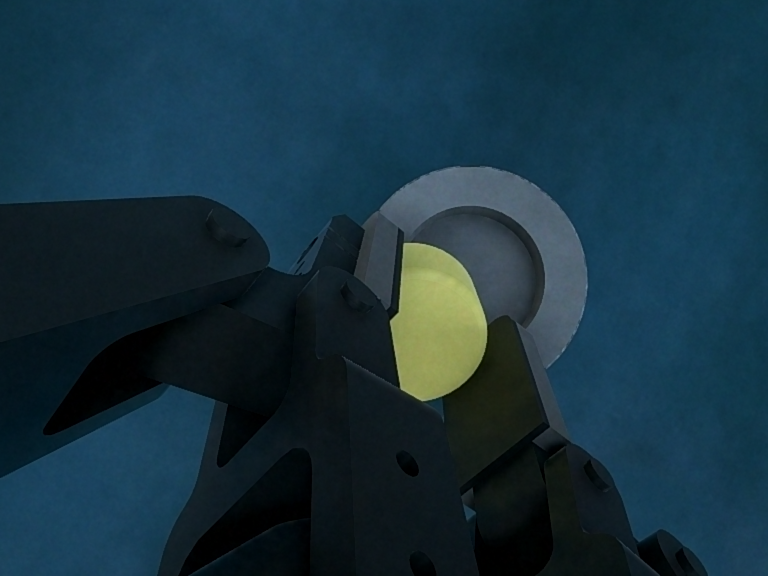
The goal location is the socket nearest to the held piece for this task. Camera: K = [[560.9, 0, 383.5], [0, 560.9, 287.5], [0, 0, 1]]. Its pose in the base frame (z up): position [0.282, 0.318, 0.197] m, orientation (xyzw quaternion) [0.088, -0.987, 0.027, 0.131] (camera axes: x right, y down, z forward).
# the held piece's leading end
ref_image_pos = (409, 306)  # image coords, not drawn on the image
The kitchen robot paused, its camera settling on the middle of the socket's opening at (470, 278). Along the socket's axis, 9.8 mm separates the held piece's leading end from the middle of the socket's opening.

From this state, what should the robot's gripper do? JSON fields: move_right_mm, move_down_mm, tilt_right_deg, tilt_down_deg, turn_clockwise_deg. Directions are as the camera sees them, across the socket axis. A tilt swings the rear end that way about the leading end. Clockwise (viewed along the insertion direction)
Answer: {"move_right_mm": 15.1, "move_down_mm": -7.6, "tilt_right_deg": -2, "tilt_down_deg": -26, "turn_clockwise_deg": 0}
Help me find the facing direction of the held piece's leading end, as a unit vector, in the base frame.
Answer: [-0.17, -0.43, -0.89]
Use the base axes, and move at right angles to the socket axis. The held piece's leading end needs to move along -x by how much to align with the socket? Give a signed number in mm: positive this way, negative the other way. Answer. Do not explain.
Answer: 13
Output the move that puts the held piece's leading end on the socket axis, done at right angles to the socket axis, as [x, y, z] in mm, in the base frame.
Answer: [-13.0, -10.0, 4.3]
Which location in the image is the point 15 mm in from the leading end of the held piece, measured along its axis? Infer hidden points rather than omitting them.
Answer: (412, 335)
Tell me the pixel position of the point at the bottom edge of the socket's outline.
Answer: (471, 352)
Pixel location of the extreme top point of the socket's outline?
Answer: (469, 205)
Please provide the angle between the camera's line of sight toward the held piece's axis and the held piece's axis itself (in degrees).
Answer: 24°
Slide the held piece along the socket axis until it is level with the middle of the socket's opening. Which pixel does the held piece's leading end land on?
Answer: (409, 308)
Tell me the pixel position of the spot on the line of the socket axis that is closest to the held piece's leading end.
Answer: (474, 274)
